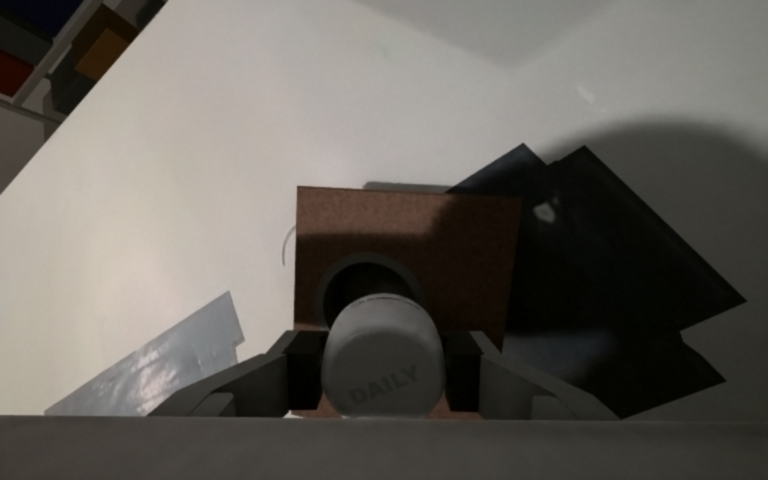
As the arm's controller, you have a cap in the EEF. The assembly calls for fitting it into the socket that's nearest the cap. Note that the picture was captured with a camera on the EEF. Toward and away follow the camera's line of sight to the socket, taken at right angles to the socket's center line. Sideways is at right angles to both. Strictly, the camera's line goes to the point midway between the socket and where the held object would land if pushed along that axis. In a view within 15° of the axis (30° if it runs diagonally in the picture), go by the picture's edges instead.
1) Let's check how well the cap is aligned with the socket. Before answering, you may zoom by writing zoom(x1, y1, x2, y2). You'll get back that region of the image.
zoom(250, 170, 520, 440)
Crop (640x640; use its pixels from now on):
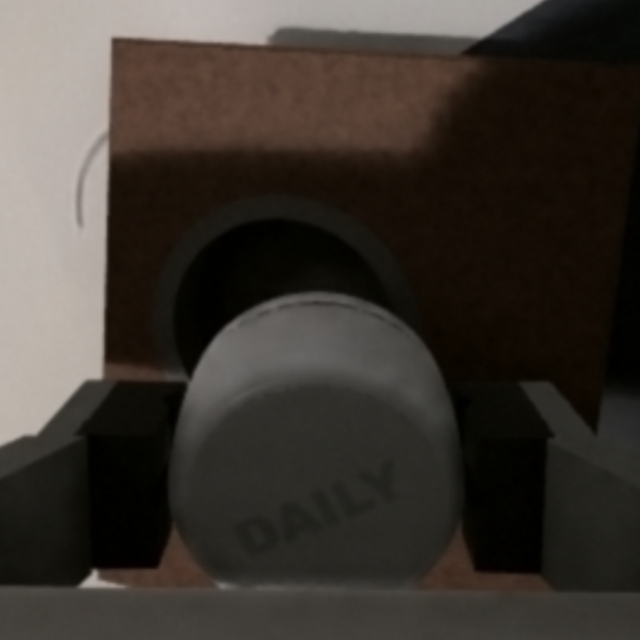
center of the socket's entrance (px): (280, 332)
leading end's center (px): (317, 410)
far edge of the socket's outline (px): (234, 425)
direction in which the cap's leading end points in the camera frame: [0.01, -0.19, 0.98]
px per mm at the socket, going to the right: 5.1
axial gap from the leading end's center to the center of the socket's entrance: 22 mm
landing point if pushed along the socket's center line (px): (339, 352)
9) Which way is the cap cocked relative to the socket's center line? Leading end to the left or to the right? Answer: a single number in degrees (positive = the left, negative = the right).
+12
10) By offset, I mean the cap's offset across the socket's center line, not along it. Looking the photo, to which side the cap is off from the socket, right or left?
Right
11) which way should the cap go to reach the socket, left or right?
left
